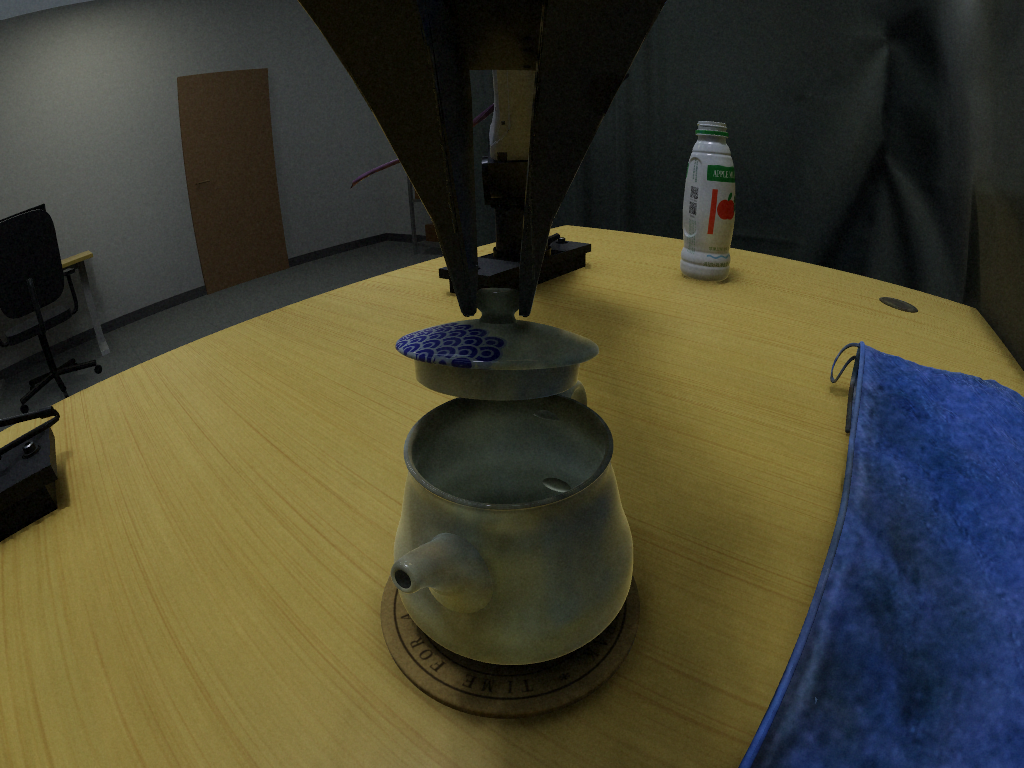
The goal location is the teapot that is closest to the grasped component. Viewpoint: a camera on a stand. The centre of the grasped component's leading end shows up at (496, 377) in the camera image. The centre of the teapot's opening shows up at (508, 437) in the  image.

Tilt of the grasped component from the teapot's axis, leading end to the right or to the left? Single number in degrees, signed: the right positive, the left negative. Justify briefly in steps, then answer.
Leading end at (496, 377)
20 mm back along its center line: (498, 315)
If it were straight, that would be at (493, 318)
The difference has a component of 4.7 px to the right
At about 3.28 px/mm, that's 4.7 / 3.28 = 1.4 mm
Its tail end leans asin(1.4 / 20) = 4° that way, so its leading end points to the left
Final answer: -4

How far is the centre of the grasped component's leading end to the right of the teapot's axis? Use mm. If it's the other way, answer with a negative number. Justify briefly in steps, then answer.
Leading end at (496, 377), teapot at (508, 437)
Gap along the axis ≈ 10.7 mm
Pushed straight in, it lands at (498, 406)
Its miss has a component of 8.2 px to the left
Scale that way ≈ 3.21 px/mm
Offset = 8.2 / 3.21 = 2.6 mm
Final answer: -2.6

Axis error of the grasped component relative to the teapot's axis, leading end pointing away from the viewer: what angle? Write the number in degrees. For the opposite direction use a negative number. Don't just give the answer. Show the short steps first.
If it were straight, the grasped component would be seen about 63° from end-on
It's seen about 76° from end-on
Its tail end leans 76 - 63 = 13° away from the viewer, so its leading end points toward the viewer
Final answer: -13

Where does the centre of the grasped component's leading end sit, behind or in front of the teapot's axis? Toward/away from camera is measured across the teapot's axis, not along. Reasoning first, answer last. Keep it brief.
Leading end at (496, 377), teapot at (508, 437)
Gap along the axis ≈ 10.7 mm
Pushed straight in, it lands at (498, 406)
Its miss has a component of 30.9 px away from the viewer
Scale that way ≈ 1.69 px/mm
Offset = 30.9 / 1.69 = 18.3 mm
Final answer: Behind

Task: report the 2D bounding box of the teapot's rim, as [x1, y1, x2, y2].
[410, 391, 605, 502]

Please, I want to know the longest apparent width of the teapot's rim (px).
196

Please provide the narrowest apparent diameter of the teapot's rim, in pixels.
111

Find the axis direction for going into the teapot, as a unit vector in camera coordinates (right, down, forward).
[0.03, 0.89, 0.46]
